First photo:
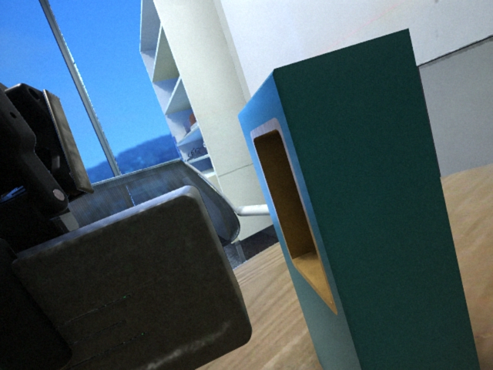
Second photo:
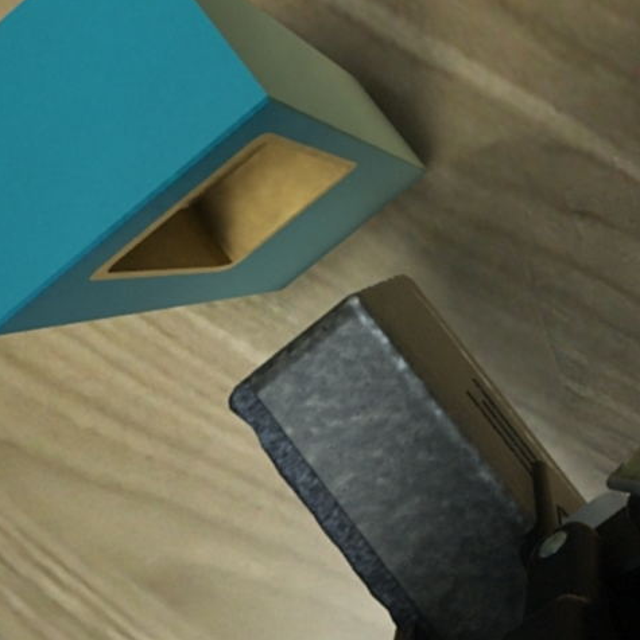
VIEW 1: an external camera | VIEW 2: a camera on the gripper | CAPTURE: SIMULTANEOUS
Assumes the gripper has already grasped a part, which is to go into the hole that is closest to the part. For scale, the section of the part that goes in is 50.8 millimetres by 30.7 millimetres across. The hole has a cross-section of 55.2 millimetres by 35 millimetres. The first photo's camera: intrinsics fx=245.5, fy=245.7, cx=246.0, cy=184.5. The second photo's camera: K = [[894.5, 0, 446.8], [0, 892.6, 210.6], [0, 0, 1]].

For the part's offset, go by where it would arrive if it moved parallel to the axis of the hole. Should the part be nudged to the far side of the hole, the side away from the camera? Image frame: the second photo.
No
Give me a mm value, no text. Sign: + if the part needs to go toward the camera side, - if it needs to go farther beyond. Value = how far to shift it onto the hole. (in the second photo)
6
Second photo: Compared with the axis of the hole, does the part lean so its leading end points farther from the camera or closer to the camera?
closer
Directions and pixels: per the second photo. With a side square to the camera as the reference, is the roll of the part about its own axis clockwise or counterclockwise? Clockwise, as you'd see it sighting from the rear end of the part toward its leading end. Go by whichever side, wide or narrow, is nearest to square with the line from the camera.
counterclockwise
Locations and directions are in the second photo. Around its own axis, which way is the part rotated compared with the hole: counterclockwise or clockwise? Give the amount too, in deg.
1° counterclockwise
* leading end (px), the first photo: [222, 251]
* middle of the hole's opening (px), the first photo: [286, 210]
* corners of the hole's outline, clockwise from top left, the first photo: [252, 138], [278, 128], [333, 306], [291, 260]
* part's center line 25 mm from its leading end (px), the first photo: [153, 281]
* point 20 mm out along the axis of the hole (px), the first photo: [233, 231]
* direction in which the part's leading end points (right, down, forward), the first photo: [0.92, -0.38, 0.13]
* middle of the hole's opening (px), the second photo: [243, 213]
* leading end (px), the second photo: [324, 324]
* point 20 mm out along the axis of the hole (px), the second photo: [305, 295]
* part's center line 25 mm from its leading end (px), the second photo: [402, 426]
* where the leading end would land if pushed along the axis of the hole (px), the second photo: [247, 221]
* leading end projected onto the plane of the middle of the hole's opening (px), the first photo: [289, 224]
